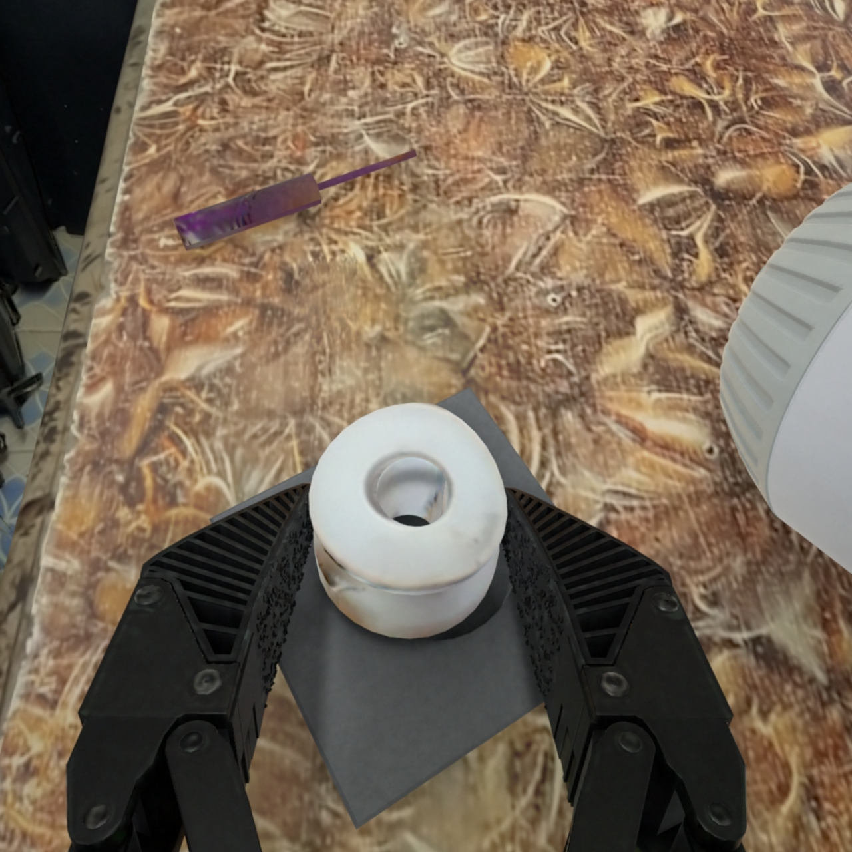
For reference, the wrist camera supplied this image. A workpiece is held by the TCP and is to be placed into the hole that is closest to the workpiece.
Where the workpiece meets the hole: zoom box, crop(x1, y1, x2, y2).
crop(230, 390, 640, 800)
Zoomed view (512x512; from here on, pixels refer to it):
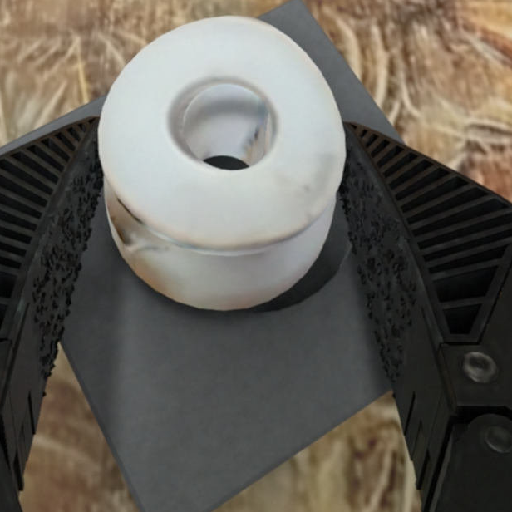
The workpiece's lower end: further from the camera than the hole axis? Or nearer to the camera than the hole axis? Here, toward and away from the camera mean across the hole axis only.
Nearer
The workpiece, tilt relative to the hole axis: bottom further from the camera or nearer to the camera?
Nearer
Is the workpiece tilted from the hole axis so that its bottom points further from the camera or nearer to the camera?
Nearer
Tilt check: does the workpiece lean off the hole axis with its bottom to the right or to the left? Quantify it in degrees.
0°
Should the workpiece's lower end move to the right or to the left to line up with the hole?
Right
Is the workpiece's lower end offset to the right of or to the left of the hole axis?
Left
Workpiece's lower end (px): (223, 191)
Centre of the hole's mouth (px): (254, 191)
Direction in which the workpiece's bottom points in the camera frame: [-0.06, 0.60, 0.80]
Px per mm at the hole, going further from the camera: 4.1
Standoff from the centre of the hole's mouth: 5.4 mm
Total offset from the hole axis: 7.5 mm
